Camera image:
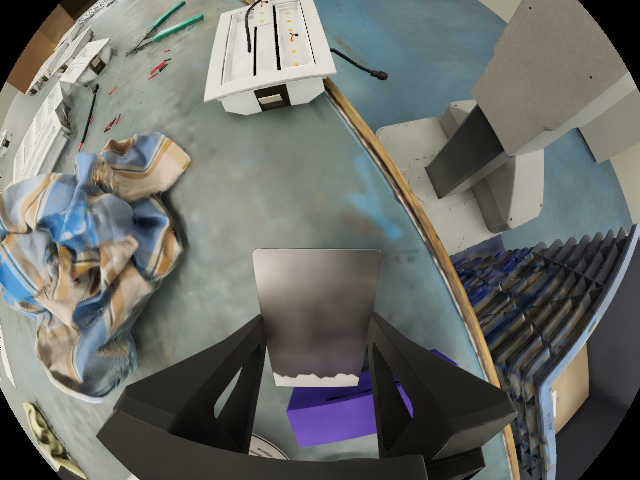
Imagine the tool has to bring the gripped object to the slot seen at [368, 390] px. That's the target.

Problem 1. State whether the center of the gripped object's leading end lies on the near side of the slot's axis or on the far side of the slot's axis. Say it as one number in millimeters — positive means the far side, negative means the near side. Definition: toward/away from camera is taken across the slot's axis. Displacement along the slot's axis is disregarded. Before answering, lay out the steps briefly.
Leading end at (316,386), slot at (368,390)
Gap along the axis ≈ 9.8 mm
Pushed straight in, it lands at (320,398)
Its miss has a component of 3.3 px to the far side
Scale that way ≈ 0.73 px/mm
Offset = 3.3 / 0.73 = 4.5 mm
Answer: 4.5

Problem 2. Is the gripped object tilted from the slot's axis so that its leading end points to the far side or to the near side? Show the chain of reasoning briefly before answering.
If it were straight, the gripped object would be seen about 65° from end-on
It's seen about 32° from end-on
Its tail end leans 65 - 32 = 33° to the near side, so its leading end points to the far side
Answer: Far side

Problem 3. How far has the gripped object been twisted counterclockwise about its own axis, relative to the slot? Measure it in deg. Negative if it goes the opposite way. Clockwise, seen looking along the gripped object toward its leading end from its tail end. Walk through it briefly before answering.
Across its leading end, its midline runs from (276,384) to (357,384)
Matched to the slot, that would run from (275,385) to (357,384)
So it's rolled about 1° clockwise
Answer: -1

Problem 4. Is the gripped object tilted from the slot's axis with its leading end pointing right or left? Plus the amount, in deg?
Left, 11°
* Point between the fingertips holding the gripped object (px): (316,323)
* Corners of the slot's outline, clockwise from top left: (325,398), (408,377), (409,379), (325,401)
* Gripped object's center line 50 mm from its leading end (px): (316,331)
